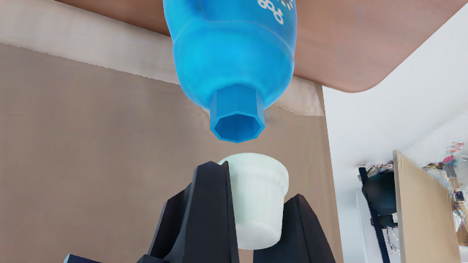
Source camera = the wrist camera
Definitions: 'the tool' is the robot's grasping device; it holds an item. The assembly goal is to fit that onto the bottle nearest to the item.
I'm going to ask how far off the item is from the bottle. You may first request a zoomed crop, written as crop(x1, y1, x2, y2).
crop(180, 60, 370, 250)
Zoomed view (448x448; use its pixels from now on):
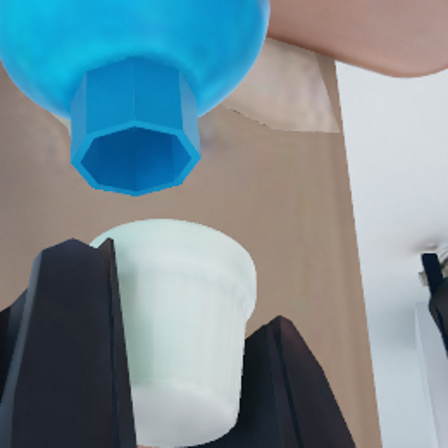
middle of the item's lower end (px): (167, 267)
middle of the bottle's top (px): (136, 160)
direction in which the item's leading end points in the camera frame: [0.08, -0.77, 0.63]
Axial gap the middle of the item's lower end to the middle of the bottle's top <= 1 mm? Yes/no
no
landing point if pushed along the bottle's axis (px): (161, 167)
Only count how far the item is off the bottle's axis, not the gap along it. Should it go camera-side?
Yes.
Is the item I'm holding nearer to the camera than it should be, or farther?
It's farther than it should be.
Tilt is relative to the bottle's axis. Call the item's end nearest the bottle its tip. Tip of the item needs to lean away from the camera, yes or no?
No
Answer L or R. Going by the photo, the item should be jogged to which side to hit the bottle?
L
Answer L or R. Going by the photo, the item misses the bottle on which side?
R
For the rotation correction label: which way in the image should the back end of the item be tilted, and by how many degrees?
Right, 6°
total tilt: 7 deg
